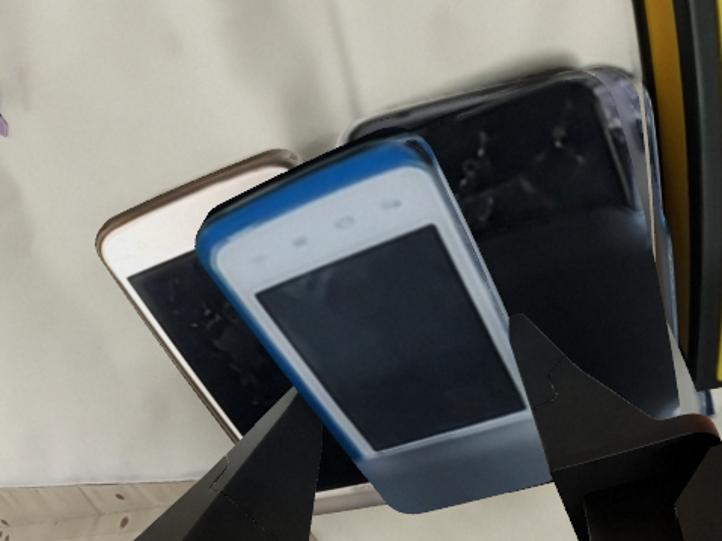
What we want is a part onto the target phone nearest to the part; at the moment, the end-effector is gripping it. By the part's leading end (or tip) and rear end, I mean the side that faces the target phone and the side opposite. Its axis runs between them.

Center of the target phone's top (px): x=539, y=336
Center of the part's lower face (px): x=406, y=350
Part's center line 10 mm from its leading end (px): x=405, y=374
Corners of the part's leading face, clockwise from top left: x=191, y=216, x=414, y=112, x=565, y=453, x=399, y=496
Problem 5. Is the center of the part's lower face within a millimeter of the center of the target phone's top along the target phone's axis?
No
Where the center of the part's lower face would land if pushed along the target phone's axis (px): x=406, y=337
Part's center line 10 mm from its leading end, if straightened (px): x=404, y=374
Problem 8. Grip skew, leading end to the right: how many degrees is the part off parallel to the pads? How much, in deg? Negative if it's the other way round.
0
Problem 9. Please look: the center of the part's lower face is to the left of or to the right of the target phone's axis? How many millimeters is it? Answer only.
39 mm left
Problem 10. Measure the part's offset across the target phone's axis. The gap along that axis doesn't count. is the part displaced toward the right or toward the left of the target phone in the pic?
toward the left
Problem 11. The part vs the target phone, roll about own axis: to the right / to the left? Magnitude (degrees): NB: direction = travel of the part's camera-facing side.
1° left
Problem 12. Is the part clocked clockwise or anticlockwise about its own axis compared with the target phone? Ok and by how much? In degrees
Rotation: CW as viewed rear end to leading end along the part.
1° anticlockwise
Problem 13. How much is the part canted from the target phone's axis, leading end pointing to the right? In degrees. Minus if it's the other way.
0
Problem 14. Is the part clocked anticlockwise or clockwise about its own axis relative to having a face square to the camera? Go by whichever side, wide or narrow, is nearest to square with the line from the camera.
Anticlockwise
